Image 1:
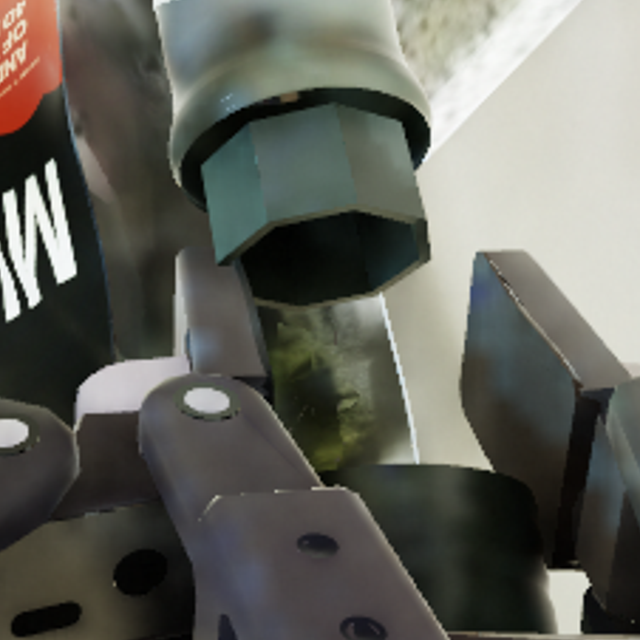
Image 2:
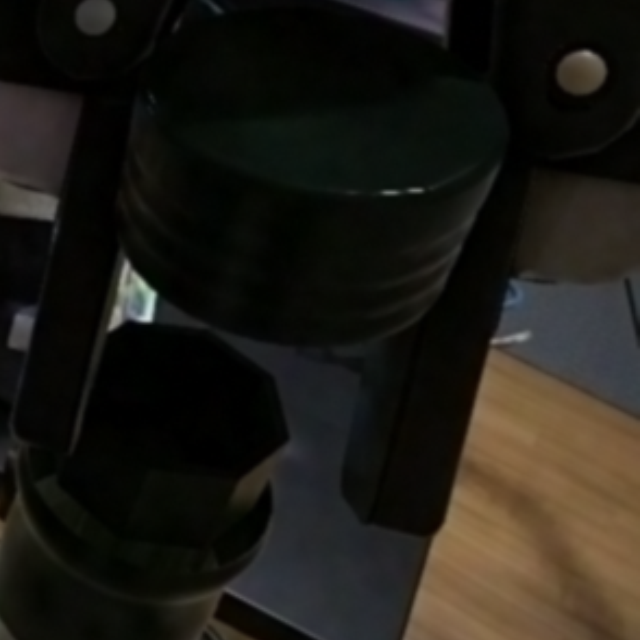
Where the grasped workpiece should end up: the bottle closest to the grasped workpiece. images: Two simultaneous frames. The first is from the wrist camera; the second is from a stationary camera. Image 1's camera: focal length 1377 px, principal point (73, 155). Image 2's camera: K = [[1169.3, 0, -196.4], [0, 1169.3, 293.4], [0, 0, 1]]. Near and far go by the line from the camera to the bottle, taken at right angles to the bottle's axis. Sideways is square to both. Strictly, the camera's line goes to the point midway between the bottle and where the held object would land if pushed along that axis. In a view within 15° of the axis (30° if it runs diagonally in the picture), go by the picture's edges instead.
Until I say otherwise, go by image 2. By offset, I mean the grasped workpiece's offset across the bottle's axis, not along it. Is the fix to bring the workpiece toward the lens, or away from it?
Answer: Away from the lens, 3.7 mm.
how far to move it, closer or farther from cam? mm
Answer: farther, 3.7 mm
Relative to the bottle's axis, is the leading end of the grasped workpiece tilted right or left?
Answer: right
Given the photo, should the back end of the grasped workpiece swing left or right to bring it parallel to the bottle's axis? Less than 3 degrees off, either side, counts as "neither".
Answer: right
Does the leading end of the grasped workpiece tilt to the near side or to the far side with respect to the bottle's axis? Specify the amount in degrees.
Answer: far side, 3 degrees
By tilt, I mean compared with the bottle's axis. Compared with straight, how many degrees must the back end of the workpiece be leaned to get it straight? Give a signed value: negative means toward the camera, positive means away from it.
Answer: +3°
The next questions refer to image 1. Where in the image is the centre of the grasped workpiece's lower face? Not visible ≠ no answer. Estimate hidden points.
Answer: (385, 508)
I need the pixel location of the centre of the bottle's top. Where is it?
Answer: (326, 261)
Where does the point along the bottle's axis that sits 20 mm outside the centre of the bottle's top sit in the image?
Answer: (361, 422)
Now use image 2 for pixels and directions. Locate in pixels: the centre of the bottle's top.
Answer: (180, 394)
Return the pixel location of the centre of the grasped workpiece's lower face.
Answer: (274, 236)
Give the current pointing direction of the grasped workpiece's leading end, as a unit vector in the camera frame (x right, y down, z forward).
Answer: [0.04, 0.72, 0.69]
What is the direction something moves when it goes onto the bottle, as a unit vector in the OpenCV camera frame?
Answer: [-0.07, 0.73, 0.68]
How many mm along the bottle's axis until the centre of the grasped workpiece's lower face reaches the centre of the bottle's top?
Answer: 28.4 mm
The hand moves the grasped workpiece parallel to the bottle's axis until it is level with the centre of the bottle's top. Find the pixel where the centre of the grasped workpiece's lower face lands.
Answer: (189, 422)
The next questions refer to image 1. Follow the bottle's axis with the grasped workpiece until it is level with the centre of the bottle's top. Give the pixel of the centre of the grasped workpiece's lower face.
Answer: (334, 276)
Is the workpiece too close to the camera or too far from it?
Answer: Too far
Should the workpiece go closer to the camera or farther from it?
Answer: Closer
